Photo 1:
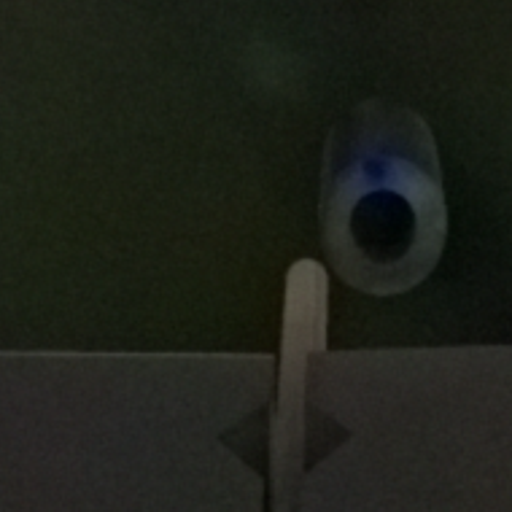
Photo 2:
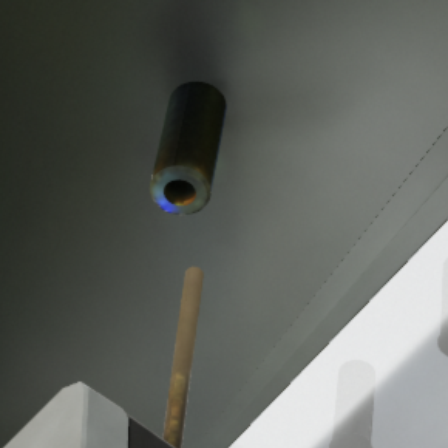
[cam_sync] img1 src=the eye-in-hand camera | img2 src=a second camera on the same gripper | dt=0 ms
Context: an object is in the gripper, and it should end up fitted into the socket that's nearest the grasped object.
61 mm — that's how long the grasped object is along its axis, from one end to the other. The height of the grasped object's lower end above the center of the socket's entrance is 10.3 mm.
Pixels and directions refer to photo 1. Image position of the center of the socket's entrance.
(382, 226)

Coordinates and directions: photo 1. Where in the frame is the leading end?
(307, 278)

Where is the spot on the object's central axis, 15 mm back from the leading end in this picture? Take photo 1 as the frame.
(301, 397)

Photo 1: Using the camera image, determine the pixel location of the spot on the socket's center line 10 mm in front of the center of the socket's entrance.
(385, 276)

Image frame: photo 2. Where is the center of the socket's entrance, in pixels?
(179, 192)

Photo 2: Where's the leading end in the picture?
(194, 272)

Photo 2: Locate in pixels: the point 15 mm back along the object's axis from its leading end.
(182, 363)

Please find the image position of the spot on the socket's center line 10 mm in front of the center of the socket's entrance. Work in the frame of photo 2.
(167, 251)

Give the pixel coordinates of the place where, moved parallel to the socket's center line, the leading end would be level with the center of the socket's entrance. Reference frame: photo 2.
(205, 212)

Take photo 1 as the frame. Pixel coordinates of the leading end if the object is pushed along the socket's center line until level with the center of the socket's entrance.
(311, 227)

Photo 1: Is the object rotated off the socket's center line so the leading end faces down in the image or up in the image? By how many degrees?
4° up

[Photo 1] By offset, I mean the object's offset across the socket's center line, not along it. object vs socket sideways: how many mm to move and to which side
3.8 mm, right

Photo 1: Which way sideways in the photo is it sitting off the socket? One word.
left
